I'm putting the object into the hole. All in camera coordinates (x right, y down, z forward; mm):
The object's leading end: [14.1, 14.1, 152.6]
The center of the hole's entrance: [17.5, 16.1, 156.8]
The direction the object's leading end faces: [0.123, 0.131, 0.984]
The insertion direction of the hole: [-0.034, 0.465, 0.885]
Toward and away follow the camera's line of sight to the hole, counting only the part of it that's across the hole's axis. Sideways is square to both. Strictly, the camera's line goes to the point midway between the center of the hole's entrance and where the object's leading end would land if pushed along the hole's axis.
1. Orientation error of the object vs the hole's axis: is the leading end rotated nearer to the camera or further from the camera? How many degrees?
further, 22°

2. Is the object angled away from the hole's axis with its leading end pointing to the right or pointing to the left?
right

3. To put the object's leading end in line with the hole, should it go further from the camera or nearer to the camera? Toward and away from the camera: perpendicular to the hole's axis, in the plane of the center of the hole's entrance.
further

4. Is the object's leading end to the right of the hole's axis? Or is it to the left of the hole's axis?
left
